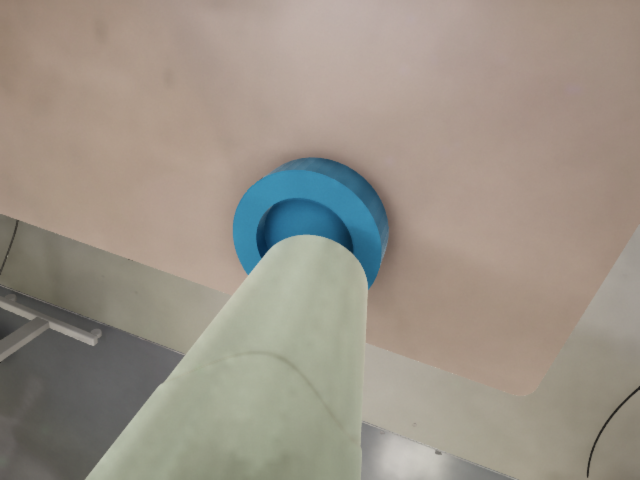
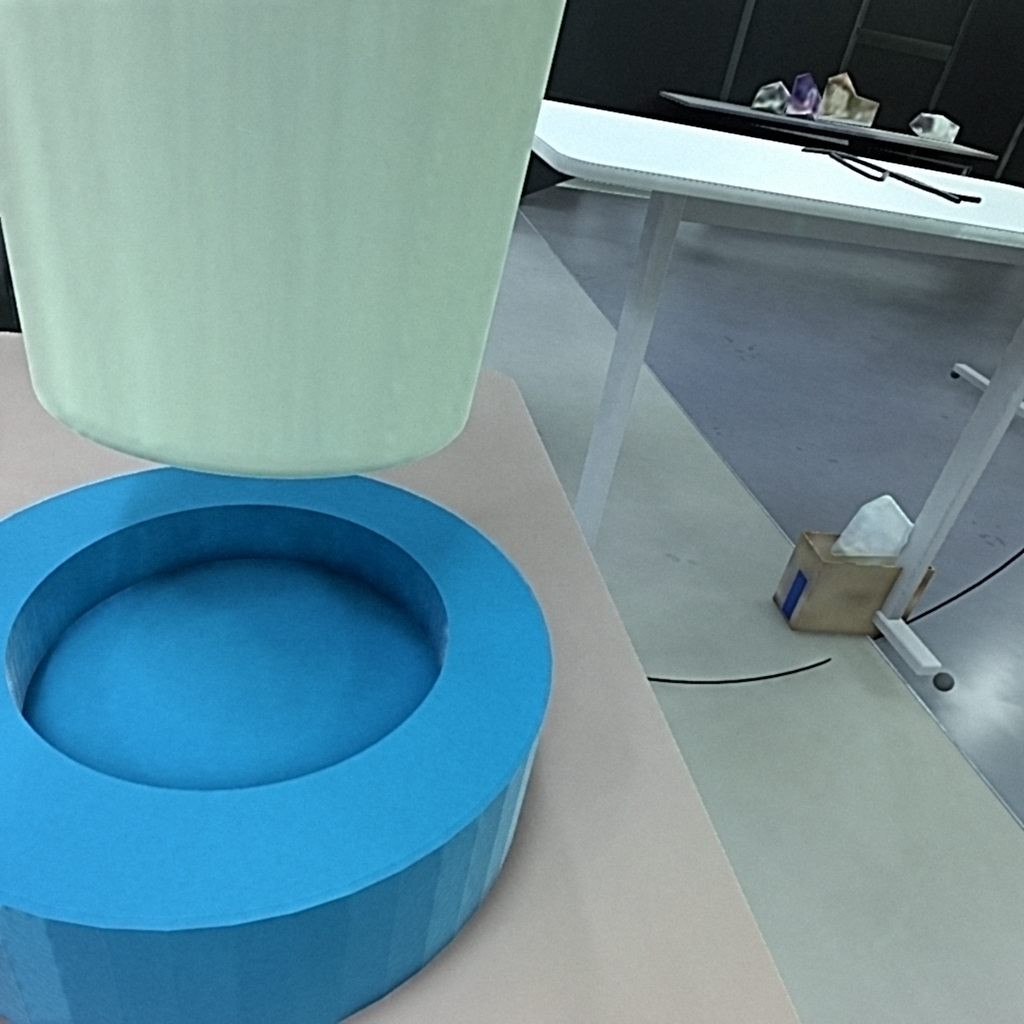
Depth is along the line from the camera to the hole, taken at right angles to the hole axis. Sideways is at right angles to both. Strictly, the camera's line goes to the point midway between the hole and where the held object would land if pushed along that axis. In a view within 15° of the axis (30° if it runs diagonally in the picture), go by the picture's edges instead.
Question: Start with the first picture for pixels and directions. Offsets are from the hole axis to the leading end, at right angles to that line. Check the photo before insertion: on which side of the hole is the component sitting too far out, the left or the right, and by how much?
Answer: The right, 17.7 mm
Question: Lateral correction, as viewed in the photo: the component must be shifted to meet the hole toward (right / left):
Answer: Left
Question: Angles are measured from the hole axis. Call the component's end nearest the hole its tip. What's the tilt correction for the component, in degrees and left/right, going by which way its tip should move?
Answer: 6° right
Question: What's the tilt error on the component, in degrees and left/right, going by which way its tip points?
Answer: 6° left
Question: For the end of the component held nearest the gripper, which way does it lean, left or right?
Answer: right
